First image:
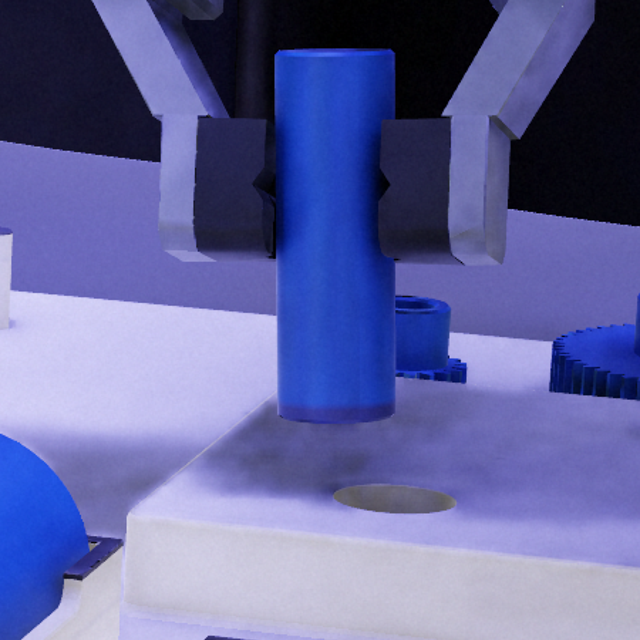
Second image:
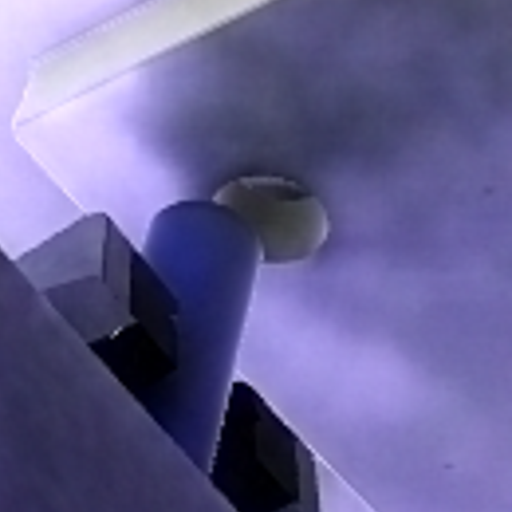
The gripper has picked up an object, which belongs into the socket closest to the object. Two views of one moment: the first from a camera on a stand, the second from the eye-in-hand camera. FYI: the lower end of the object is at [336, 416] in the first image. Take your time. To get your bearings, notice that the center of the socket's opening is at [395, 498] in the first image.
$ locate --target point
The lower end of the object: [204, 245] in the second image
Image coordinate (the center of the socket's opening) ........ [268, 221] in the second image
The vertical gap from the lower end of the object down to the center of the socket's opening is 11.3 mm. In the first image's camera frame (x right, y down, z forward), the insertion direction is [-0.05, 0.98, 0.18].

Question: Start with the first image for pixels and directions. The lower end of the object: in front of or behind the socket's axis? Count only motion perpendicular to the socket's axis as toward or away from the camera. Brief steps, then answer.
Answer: The first image: leading end at [336, 416], socket at [395, 498]
The second image: leading end at [204, 245], socket at [268, 221]
Let g be the gap along the axis, d the offset away from the first image's camera, and s the offset to the right in the first image
s ≈ -8.6 mm
In the first image it looks 10.6 mm out along the axis: 0.97 g + 0.24 d = 10.6
In the second image it looks 5.1 mm out along the axis: 0.7 g - 0.59 d + 0.41 s = 5.1
Solving: g = 11.2 mm, d = -1.3 mm
Answer: in front

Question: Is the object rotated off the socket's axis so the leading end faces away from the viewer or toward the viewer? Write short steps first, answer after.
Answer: If it were straight, the object would be seen about 78° from end-on
It's seen about 82° from end-on
Its back end leans 82 - 78 = 4° away from the viewer, so its leading end points toward the viewer
Answer: toward
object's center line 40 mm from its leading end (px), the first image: [333, 123]
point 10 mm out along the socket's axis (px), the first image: [399, 427]
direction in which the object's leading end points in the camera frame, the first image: [0.01, 0.99, 0.11]
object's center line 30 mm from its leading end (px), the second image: [158, 398]
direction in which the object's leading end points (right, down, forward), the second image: [0.18, -0.56, 0.81]
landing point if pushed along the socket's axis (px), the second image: [218, 189]
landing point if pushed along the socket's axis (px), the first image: [332, 496]

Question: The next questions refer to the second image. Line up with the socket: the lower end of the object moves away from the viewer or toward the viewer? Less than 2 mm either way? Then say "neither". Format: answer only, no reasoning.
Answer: away

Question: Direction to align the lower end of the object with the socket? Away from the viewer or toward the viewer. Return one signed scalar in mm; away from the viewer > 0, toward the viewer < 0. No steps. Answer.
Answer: 3.7
